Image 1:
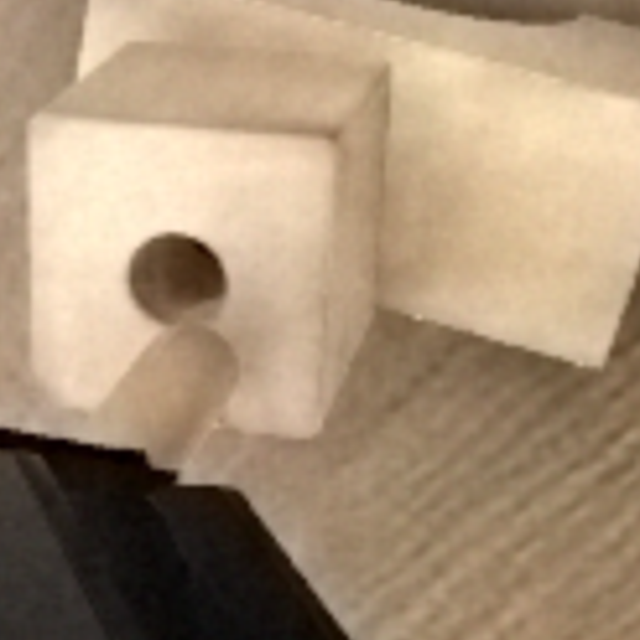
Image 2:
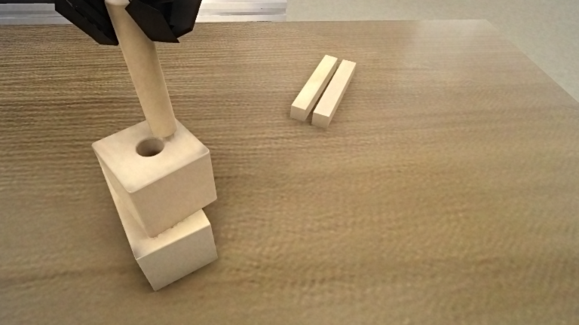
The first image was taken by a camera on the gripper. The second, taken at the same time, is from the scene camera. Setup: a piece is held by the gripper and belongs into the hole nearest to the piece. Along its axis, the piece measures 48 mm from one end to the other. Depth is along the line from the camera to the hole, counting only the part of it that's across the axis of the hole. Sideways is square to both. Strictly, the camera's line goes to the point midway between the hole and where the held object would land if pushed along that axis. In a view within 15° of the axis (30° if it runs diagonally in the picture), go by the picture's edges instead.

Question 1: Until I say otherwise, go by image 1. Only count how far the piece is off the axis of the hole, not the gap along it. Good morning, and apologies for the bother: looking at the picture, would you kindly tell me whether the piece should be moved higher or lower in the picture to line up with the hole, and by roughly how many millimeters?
Higher, by 7 mm

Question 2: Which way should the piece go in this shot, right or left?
It should go left.
